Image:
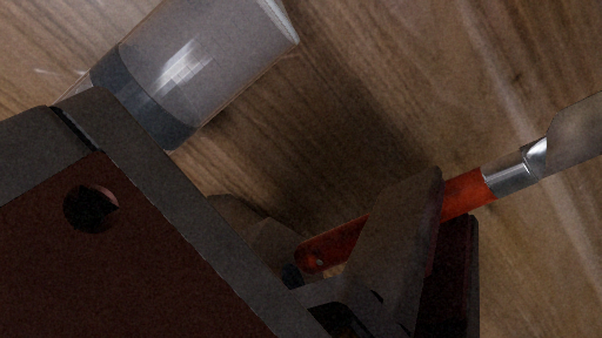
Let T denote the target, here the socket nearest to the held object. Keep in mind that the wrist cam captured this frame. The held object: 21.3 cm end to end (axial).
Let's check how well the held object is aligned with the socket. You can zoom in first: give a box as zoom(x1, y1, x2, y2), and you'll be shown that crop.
zoom(240, 210, 360, 330)
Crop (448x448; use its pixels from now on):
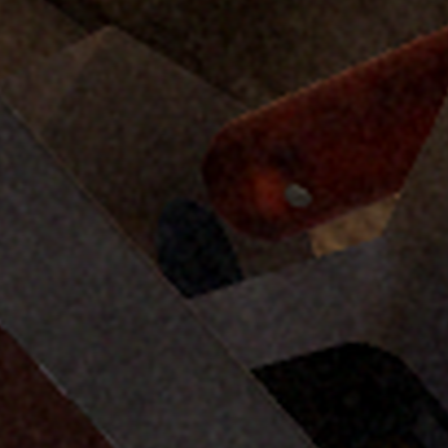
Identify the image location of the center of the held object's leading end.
[224, 194]
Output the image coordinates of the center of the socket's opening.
[201, 264]
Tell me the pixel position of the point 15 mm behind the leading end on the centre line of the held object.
[319, 153]
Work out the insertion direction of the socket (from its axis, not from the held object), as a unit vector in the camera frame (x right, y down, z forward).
[-0.78, 0.43, 0.45]
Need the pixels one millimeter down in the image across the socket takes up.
8.9
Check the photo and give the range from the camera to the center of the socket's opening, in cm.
17.7 cm
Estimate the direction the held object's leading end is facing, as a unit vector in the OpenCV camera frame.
[-0.70, 0.43, 0.57]
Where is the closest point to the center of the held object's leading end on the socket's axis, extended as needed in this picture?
[236, 250]
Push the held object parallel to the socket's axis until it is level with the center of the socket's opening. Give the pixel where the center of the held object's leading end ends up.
[190, 208]
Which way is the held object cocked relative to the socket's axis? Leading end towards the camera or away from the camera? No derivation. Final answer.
Away
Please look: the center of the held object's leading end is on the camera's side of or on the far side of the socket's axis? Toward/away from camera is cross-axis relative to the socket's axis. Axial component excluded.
Far side
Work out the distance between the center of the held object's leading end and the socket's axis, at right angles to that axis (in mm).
6.7
